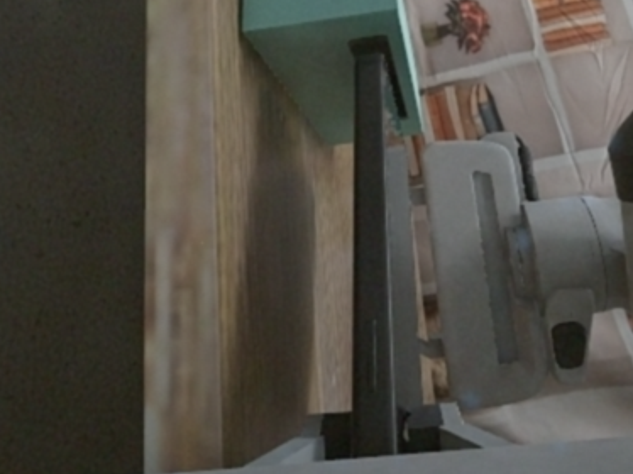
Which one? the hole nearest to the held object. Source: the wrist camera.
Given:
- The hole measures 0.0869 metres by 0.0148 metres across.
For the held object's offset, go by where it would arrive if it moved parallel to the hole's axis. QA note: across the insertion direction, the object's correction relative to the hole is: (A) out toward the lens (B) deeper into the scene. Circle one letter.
B
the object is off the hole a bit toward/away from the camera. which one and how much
toward, 3 mm
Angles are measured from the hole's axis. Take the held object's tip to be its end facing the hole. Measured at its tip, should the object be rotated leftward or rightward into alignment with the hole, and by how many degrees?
Leftward, 3°
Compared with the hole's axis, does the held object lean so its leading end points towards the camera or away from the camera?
Away
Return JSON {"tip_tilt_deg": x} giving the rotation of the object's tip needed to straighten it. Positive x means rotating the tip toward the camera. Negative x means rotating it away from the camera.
{"tip_tilt_deg": 15}
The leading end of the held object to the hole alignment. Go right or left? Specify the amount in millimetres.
0 mm
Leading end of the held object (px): [384, 105]
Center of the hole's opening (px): [382, 86]
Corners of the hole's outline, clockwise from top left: [349, 44], [386, 39], [407, 116], [380, 120]
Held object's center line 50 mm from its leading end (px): [387, 205]
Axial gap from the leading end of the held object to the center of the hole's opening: 11 mm
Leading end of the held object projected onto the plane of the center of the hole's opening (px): [381, 83]
